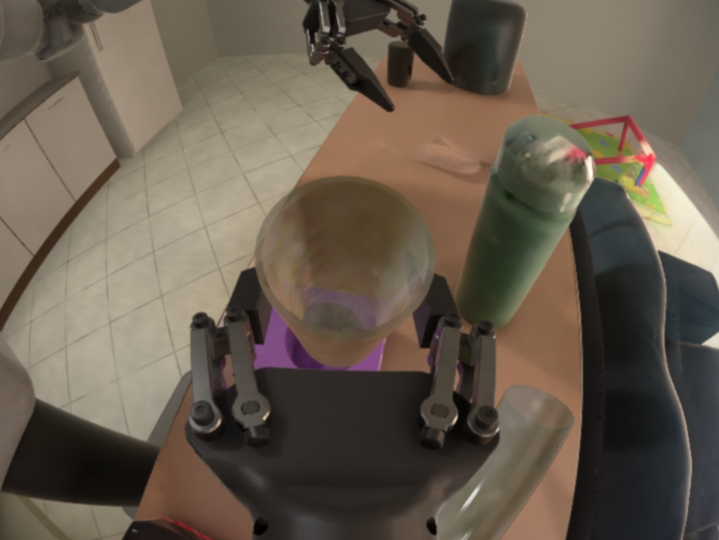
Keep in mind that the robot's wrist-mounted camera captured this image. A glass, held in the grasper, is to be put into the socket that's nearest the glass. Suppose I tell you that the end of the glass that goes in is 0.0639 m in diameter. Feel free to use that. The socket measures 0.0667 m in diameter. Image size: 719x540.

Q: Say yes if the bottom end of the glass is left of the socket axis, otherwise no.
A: No
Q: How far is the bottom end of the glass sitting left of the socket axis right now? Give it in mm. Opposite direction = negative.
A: -12.9
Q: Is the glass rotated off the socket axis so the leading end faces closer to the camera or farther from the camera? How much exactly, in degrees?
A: 13.6° farther
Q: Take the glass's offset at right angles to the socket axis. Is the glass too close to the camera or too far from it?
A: Too close
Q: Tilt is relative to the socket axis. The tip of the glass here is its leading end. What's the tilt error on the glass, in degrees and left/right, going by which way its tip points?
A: 2.0° left
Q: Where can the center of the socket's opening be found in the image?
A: (324,337)
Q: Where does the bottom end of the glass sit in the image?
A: (339,327)
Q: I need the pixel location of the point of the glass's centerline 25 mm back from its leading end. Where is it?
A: (340,319)
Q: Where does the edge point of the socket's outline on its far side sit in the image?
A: (318,303)
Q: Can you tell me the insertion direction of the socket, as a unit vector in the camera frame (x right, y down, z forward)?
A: [0.03, 0.56, 0.83]
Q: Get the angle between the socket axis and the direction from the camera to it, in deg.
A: 25.1
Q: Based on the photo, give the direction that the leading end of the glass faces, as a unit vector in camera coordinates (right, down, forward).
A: [-0.05, 0.36, 0.93]
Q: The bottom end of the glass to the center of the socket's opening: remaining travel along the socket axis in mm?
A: 20.3 mm
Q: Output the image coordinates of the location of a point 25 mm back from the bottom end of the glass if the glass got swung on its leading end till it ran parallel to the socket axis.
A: (337,311)
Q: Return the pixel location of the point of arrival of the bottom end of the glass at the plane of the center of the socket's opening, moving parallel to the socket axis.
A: (340,338)
